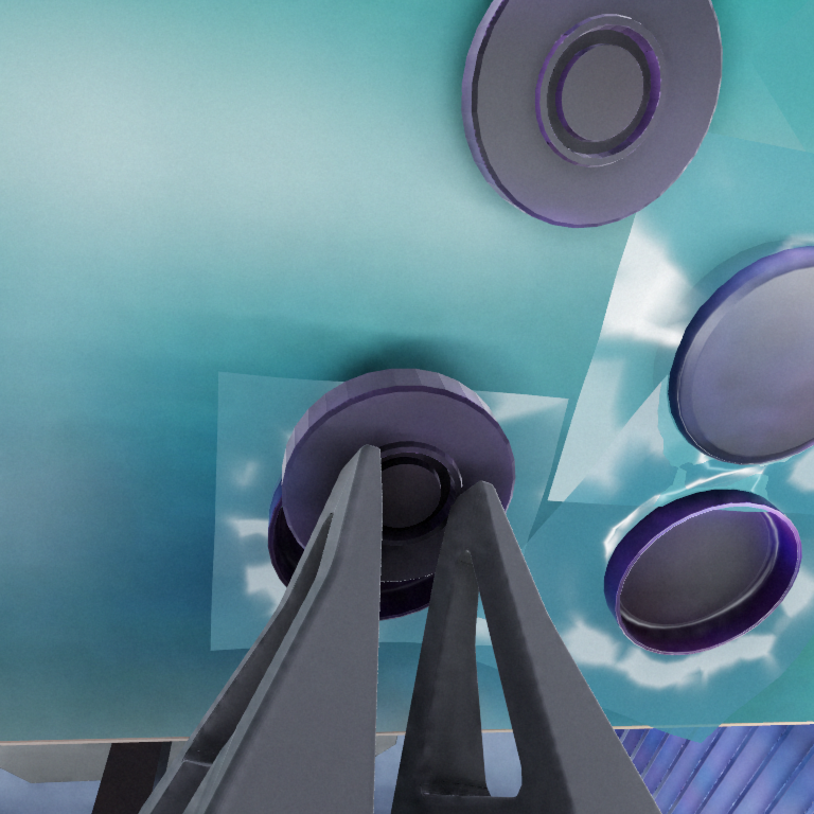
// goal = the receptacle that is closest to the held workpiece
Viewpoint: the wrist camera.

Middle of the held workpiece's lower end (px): (395, 466)
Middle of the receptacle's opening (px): (381, 538)
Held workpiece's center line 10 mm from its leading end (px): (401, 489)
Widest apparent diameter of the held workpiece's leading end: 218 px
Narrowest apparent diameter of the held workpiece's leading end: 182 px
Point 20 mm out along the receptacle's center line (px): (390, 589)
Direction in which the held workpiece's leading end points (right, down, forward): [-0.16, -0.46, 0.88]
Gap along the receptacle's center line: 6.7 mm
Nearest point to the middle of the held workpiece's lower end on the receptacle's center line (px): (384, 554)
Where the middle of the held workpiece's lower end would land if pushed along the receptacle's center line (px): (391, 452)
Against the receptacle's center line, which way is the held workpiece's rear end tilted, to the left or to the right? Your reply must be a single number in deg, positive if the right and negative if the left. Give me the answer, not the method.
0
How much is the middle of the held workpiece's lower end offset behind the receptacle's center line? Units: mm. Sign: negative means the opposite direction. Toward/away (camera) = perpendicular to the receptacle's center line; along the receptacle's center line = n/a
-26.5
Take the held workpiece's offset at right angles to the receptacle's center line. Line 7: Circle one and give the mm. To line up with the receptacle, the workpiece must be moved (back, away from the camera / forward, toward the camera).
Back, away from the camera, 26.5 mm
